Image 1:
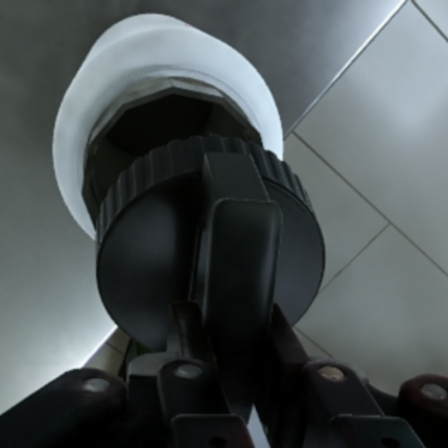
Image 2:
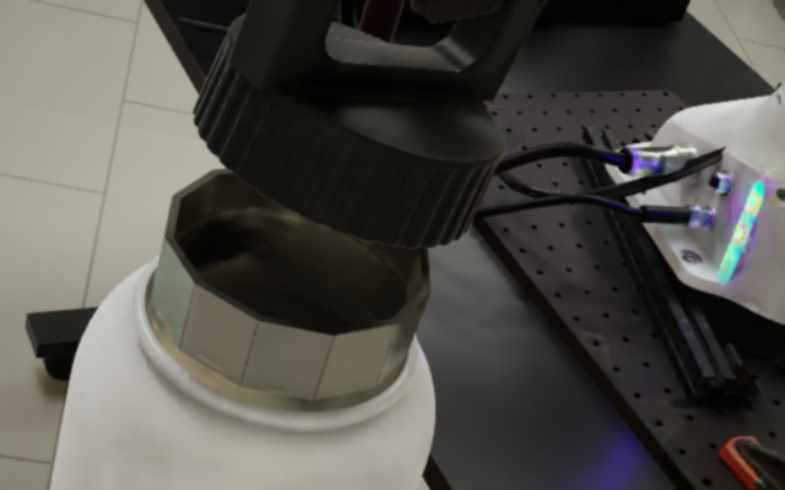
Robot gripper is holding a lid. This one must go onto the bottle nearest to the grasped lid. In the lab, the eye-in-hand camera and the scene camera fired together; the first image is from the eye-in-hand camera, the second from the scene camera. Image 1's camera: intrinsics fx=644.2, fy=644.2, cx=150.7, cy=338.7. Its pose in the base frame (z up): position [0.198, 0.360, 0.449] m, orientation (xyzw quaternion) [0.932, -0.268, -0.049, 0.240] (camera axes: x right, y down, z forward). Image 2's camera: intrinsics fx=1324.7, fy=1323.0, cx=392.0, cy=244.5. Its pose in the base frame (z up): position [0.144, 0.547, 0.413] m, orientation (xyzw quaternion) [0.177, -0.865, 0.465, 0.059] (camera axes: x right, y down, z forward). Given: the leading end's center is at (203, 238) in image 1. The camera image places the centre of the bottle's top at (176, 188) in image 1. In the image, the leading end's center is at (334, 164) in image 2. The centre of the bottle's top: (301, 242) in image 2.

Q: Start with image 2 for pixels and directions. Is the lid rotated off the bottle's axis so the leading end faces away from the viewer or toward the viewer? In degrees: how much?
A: 9 degrees toward
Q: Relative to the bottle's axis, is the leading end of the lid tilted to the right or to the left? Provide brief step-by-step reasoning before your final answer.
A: Leading end at (334, 164)
30 mm back along its center line: (386, 51)
If it were straight, that would be at (367, 52)
The difference has a component of 17.8 px to the right
At about 4.55 px/mm, that's 17.8 / 4.55 = 3.9 mm
Its back end leans asin(3.9 / 30) = 7° that way, so its leading end points to the left
So: Left
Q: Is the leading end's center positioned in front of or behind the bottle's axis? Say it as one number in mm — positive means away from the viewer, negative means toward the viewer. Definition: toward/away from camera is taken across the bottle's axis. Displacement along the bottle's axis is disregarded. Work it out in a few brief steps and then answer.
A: Image 2: leading end at (334, 164), bottle at (301, 242)
Image 1: leading end at (203, 238), bottle at (176, 188)
Let g be the gap along the axis, d the offset away from image 2's camera, and s the offset to the right in image 2
s ≈ 2.1 mm
In image 2 it looks 19.4 mm out along the axis: 0.82 g + 0.58 d = 19.4
In image 1 it looks 17.4 mm out along the axis: 0.27 g + 0.88 d + 0.4 s = 17.4
Solving: g = 13.2 mm, d = 14.8 mm
So: 14.8
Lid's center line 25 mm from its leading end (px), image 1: (212, 283)
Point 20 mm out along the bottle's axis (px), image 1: (181, 206)
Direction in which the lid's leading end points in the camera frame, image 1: [-0.04, -0.64, 0.76]
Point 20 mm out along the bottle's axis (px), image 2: (322, 171)
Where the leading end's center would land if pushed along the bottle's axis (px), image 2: (320, 210)
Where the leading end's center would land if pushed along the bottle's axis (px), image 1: (199, 225)
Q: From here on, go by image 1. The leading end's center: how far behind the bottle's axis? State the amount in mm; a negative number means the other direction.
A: 14.5
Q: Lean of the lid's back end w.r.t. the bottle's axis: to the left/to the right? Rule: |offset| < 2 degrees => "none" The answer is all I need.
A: Left
